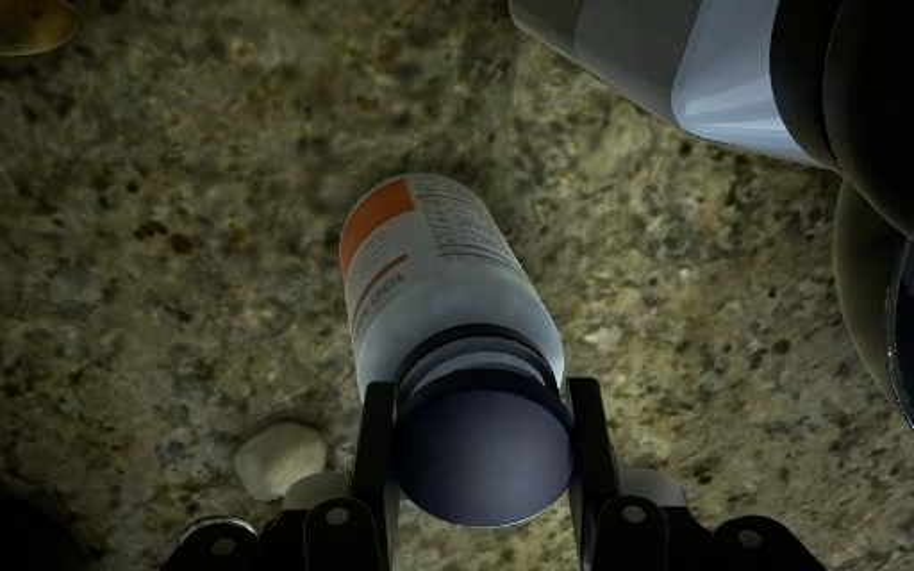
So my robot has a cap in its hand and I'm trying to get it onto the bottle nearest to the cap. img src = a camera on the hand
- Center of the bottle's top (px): (481, 428)
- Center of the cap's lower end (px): (483, 441)
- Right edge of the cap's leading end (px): (573, 422)
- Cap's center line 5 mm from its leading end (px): (483, 457)
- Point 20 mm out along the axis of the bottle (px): (502, 487)
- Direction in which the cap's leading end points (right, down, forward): [0.01, -0.50, 0.86]
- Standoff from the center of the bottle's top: 4 mm
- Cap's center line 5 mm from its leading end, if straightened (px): (488, 455)
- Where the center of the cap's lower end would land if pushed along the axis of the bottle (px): (479, 429)
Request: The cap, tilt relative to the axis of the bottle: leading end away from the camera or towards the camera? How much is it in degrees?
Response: 1° towards
